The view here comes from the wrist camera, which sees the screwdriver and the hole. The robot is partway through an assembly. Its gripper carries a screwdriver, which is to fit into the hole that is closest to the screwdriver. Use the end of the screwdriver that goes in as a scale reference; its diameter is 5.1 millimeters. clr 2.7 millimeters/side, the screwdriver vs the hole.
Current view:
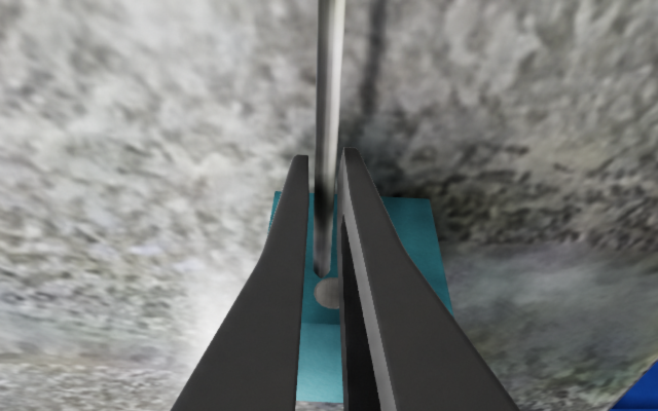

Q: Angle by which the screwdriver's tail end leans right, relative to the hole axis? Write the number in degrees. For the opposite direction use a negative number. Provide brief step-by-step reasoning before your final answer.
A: Leading end at (321, 277)
50 mm back along its center line: (325, 155)
If it were straight, that would be at (328, 138)
The difference has a component of 1.5 px left
At about 4.41 px/mm, that's 1.5 / 4.41 = 0.3 mm
Its tail end leans asin(0.3 / 50) = 0° that way
So: 0
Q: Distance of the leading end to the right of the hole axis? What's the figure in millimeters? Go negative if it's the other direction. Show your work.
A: Leading end at (321, 277), hole at (333, 292)
Gap along the axis ≈ 5.2 mm
Pushed straight in, it lands at (320, 288)
Its miss has a component of 13.1 px left
Scale that way ≈ 3.24 px/mm
Offset = 13.1 / 3.24 = 4.0 mm
So: -4.0
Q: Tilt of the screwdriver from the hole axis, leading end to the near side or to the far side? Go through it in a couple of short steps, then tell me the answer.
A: If it were straight, the screwdriver would be seen about 40° from end-on
It's seen about 32° from end-on
Its tail end leans 40 - 32 = 8° to the near side, so its leading end points to the far side
So: far side
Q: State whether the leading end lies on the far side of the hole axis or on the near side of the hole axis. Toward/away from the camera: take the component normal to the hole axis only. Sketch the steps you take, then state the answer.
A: Leading end at (321, 277), hole at (333, 292)
Gap along the axis ≈ 5.2 mm
Pushed straight in, it lands at (320, 288)
Its miss has a component of 3.6 px to the far side
Scale that way ≈ 2.59 px/mm
Offset = 3.6 / 2.59 = 1.4 mm
So: far side
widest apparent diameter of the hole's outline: 34 px
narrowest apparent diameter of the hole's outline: 27 px
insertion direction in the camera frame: [-0.05, 0.75, 0.66]
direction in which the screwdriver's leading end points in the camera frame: [-0.03, 0.66, 0.75]
